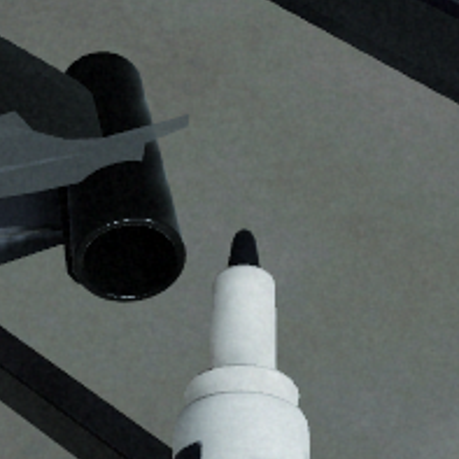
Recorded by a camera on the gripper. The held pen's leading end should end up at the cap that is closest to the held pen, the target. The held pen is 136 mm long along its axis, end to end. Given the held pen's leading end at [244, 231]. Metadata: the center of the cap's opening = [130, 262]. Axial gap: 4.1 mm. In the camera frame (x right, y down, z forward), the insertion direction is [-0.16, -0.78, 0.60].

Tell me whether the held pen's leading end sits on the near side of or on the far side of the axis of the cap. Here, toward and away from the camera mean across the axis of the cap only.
near side

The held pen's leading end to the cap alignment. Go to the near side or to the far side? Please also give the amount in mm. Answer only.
far side, 5.2 mm

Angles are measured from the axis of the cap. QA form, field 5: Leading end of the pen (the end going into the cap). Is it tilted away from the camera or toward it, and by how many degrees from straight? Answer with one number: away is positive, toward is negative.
-9°

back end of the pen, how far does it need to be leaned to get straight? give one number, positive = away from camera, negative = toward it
-9°

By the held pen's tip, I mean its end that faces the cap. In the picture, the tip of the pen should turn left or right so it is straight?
left

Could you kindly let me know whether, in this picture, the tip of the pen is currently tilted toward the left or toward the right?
The tip is tilted toward the right.

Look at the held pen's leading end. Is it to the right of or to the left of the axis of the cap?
right

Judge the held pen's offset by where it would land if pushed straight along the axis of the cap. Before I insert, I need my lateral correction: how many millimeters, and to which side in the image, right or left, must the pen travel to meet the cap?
14.5 mm, left
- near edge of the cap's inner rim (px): [121, 228]
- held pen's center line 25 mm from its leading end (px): [241, 411]
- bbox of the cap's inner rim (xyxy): [83, 227, 176, 296]
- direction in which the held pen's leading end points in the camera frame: [0.02, -0.89, 0.46]
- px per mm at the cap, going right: 8.0
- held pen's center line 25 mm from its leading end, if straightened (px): [283, 386]
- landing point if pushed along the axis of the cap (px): [238, 208]
